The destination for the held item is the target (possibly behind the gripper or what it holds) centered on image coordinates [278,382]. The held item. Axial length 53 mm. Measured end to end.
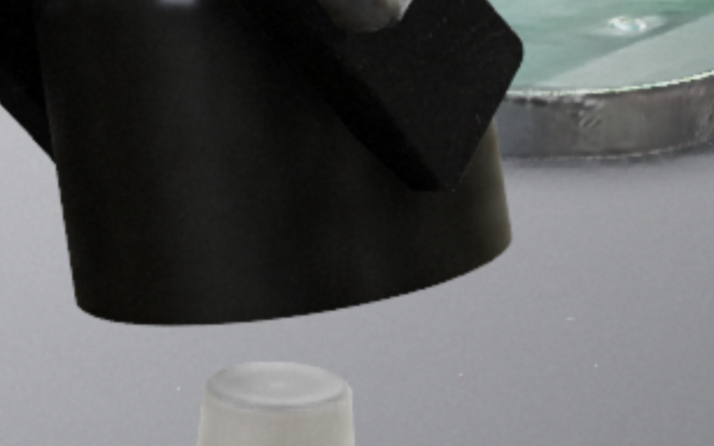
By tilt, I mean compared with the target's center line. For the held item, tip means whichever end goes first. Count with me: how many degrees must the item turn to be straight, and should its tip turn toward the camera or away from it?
4.9 degrees, away from the camera.
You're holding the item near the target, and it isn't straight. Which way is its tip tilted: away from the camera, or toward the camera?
toward
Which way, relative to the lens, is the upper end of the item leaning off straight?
Away from the lens
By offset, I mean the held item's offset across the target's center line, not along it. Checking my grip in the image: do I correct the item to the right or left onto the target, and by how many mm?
Left, 1 mm
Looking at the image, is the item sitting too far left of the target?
No
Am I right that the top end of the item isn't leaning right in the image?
Yes
